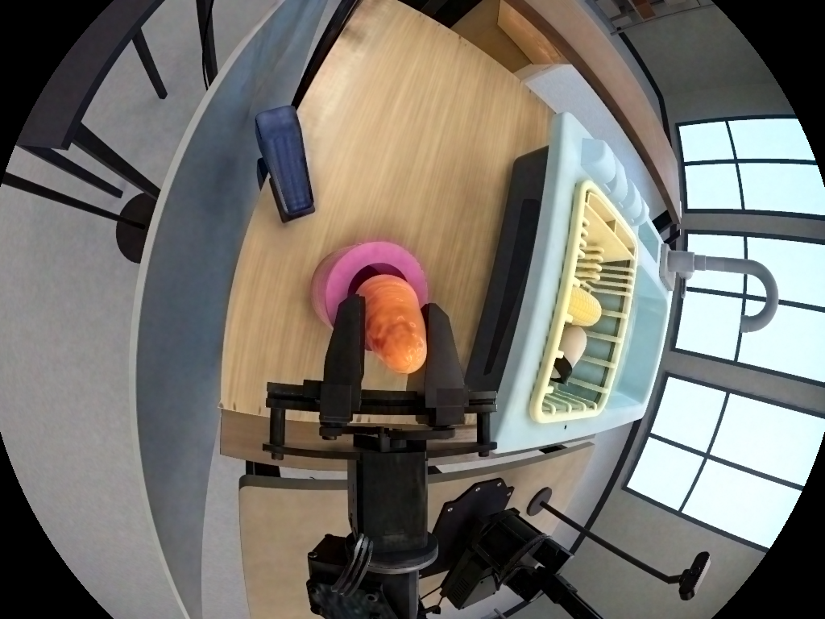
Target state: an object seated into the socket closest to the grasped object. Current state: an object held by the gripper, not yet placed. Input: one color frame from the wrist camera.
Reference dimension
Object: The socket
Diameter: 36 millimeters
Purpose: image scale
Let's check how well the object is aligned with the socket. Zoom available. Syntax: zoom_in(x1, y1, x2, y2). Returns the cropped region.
zoom_in(310, 240, 510, 440)
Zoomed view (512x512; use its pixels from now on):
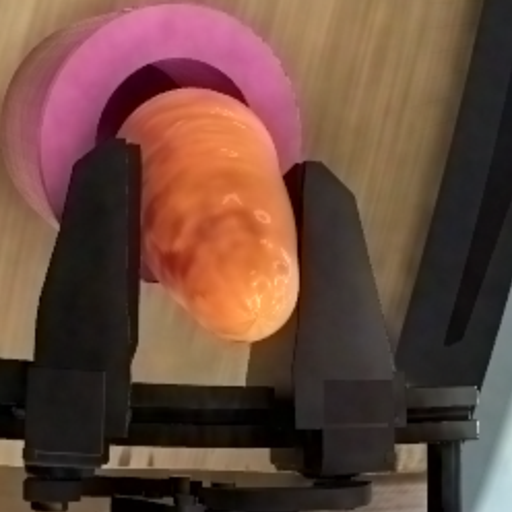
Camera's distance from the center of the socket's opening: 15.7 cm
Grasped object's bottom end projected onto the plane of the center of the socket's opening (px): [176, 159]

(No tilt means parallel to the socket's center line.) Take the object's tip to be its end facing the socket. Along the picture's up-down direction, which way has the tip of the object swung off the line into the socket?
Upward
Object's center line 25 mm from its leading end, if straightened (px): [243, 178]
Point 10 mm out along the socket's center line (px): [197, 149]
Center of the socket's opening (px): [178, 144]

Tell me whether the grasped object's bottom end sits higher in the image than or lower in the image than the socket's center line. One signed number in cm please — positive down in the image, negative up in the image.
0.3

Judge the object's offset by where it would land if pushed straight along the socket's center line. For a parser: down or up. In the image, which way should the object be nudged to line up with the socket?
up

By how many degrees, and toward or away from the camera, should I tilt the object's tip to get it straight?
9 degrees, toward the camera.

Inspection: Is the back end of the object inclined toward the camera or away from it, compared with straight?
The back end is inclined 9° toward the camera.
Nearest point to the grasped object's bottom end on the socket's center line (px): [189, 147]
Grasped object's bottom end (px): [187, 162]
